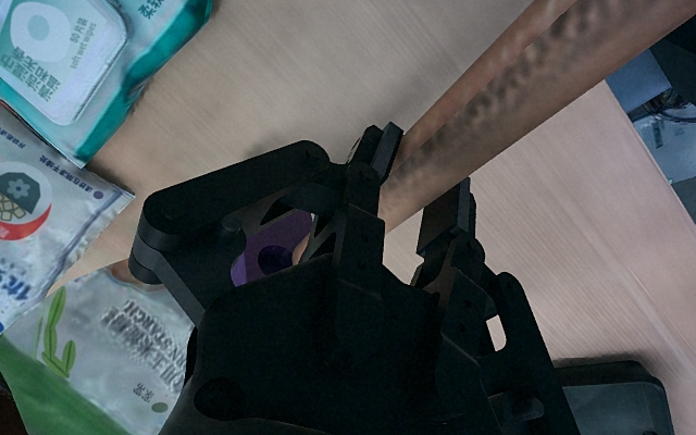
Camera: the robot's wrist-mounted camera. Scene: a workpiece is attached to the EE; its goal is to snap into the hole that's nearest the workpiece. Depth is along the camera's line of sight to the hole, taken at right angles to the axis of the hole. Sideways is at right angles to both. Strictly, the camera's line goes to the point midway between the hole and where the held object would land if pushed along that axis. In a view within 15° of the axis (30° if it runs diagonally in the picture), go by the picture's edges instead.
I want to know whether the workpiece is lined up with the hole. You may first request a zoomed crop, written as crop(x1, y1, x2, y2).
crop(230, 170, 380, 320)
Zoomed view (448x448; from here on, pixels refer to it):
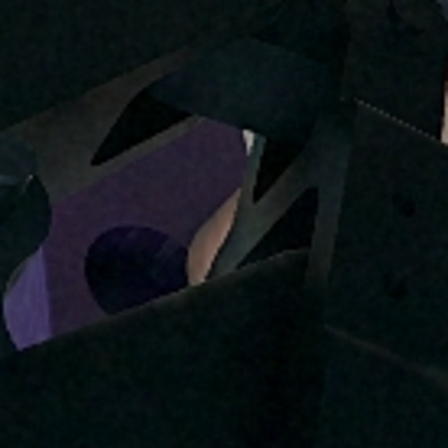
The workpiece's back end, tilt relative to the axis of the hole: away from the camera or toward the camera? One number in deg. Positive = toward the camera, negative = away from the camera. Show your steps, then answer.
If it were straight, the workpiece would be seen about 46° from end-on
It's seen about 28° from end-on
Its back end leans 46 - 28 = 18° toward the camera, so its leading end points away from the camera
Final answer: 18
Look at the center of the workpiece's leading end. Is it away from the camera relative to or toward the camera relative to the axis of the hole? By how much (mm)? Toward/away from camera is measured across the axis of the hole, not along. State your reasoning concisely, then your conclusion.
Leading end at (245, 273), hole at (149, 281)
Gap along the axis ≈ 7.9 mm
Pushed straight in, it lands at (229, 292)
Its miss has a component of 41.7 px away from the camera
Scale that way ≈ 3.28 px/mm
Offset = 41.7 / 3.28 = 12.7 mm
Final answer: Away, 12.7 mm
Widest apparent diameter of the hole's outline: 137 px
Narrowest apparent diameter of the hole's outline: 102 px
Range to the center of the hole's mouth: 26.5 cm
